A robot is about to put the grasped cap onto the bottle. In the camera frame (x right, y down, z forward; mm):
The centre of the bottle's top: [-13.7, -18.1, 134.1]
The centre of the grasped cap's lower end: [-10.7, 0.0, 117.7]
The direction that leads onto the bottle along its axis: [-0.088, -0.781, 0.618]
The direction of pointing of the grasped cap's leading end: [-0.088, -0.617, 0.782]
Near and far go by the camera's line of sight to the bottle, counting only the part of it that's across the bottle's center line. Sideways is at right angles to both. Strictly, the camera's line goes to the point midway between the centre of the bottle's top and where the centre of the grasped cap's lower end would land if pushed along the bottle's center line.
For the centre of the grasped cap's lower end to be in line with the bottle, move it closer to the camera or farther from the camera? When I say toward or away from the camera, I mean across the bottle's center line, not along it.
farther
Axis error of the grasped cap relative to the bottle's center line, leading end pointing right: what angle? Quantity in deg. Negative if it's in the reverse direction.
1
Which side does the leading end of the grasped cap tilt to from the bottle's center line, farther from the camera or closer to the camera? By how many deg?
13 deg farther
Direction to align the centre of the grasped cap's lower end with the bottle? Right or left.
left
